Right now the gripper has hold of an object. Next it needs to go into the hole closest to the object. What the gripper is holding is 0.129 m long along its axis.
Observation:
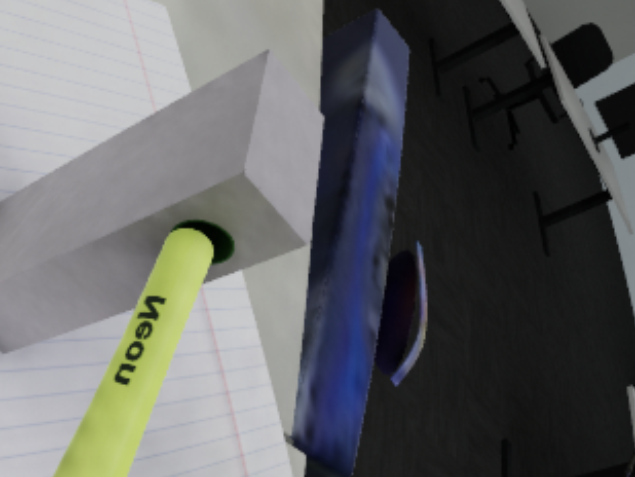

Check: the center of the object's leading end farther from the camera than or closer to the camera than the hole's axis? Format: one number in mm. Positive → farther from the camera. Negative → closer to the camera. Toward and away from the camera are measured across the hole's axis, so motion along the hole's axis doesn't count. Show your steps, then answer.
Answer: Leading end at (192, 241), hole at (202, 242)
Gap along the axis ≈ 2.1 mm
Pushed straight in, it lands at (194, 234)
Its miss has a component of 5.9 px closer to the camera
Scale that way ≈ 2.99 px/mm
Offset = 5.9 / 2.99 = 2.0 mm
=> -2.0

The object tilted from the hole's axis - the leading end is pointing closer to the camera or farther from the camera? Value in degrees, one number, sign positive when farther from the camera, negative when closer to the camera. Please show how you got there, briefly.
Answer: If it were straight, the object would be seen about 49° from end-on
It's seen about 48° from end-on
Its rear end leans 49 - 48 = 1° closer to the camera, so its leading end points farther from the camera
=> 1

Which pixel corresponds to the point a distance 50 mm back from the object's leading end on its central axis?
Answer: (108, 430)

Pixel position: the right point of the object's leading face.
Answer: (214, 249)

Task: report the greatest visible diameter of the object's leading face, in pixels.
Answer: 47 px

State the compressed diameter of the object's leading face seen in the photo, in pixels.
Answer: 31 px

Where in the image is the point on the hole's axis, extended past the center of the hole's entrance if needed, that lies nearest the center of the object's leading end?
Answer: (200, 249)

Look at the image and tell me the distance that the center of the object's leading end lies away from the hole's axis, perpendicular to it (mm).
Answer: 2.9 mm
